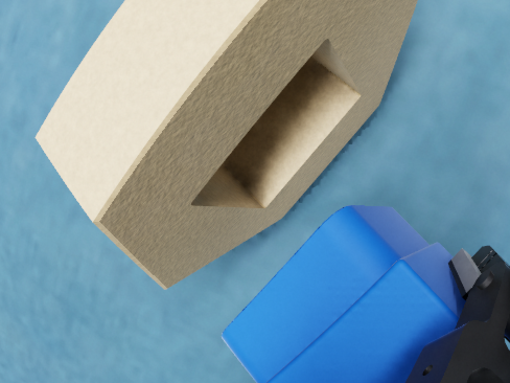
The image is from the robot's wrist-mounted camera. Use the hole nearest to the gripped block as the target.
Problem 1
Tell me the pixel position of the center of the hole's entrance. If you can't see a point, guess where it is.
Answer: (289, 140)
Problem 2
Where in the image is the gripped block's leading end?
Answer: (314, 269)
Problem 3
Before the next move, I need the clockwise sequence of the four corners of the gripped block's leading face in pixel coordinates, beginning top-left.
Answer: (339, 203), (396, 206), (299, 307), (211, 342)
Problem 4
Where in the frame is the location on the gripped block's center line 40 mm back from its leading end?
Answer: (394, 358)
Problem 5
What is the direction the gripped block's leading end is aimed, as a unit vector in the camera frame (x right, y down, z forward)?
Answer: [-0.62, -0.68, 0.39]
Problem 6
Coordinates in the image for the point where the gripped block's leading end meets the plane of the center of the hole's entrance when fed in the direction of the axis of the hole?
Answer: (236, 192)
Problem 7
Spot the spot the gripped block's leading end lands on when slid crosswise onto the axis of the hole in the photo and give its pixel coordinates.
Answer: (369, 212)
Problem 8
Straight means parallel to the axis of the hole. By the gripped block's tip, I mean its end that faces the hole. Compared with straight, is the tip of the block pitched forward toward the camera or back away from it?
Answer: The tip is pitched back away from the camera.
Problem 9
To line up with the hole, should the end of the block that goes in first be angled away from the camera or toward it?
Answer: toward
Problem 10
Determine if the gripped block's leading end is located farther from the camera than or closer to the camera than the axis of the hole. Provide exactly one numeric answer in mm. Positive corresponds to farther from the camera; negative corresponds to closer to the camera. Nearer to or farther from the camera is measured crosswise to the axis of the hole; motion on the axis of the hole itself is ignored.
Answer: -3.3
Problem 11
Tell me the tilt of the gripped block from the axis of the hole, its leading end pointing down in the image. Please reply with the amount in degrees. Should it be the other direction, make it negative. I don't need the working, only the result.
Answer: -3
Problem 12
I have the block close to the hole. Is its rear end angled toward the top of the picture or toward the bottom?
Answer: Bottom
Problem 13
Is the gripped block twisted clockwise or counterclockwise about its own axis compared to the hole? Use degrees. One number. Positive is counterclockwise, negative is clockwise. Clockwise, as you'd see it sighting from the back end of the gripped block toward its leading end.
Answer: 7
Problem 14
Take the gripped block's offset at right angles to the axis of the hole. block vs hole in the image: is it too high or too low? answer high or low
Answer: low
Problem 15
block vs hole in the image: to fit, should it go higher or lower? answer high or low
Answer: high
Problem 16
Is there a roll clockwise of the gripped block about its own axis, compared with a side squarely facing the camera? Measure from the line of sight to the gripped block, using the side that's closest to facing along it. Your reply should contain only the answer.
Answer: No
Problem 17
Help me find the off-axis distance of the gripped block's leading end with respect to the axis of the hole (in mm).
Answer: 27.0 mm
